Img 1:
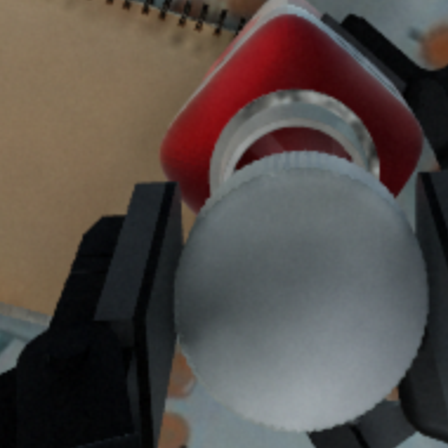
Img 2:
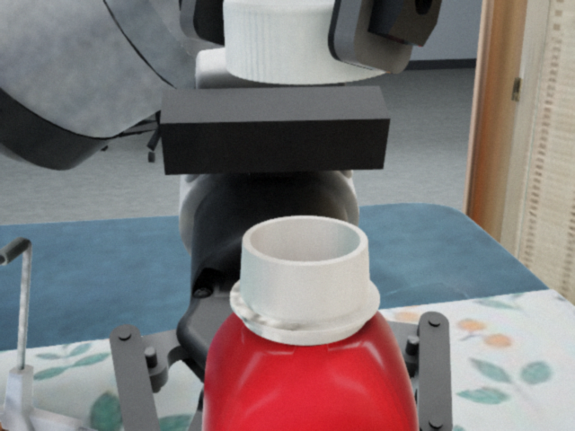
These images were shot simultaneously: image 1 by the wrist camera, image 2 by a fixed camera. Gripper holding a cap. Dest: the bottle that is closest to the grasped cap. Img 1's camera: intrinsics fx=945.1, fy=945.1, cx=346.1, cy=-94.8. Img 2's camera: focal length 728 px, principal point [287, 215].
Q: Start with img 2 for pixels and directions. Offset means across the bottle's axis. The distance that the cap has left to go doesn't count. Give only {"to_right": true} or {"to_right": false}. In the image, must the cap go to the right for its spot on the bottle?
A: {"to_right": false}
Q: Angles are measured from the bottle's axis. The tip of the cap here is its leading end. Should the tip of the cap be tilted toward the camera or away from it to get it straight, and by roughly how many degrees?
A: Toward the camera, 3°
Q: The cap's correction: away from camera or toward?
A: Toward the camera.
